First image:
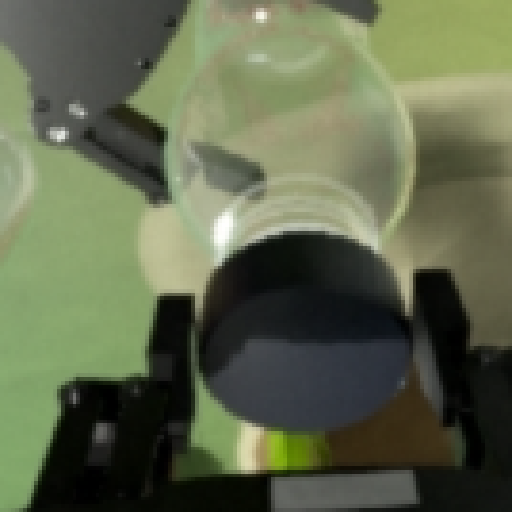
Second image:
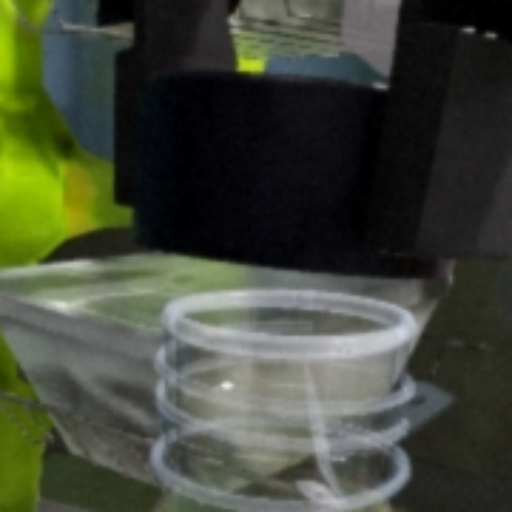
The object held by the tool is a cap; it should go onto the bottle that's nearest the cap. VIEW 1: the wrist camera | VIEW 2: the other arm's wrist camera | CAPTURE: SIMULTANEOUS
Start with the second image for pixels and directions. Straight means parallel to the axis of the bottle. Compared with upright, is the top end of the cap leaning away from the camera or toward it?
away
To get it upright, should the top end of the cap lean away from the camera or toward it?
toward
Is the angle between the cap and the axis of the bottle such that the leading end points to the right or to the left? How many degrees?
4° left
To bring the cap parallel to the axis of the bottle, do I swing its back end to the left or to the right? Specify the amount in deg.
4° left
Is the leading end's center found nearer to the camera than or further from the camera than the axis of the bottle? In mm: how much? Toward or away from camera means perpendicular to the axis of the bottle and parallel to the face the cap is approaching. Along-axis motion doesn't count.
0.3 mm nearer
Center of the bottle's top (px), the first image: [301, 293]
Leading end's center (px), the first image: [302, 309]
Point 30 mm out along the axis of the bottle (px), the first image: [310, 378]
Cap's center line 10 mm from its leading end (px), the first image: [304, 340]
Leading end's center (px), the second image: [290, 256]
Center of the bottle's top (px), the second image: [287, 309]
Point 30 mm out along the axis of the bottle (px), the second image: [302, 38]
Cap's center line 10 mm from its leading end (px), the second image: [301, 169]
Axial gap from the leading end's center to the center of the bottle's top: 6.6 mm
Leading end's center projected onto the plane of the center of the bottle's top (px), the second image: [287, 310]
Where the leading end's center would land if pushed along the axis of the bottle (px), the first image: [300, 292]
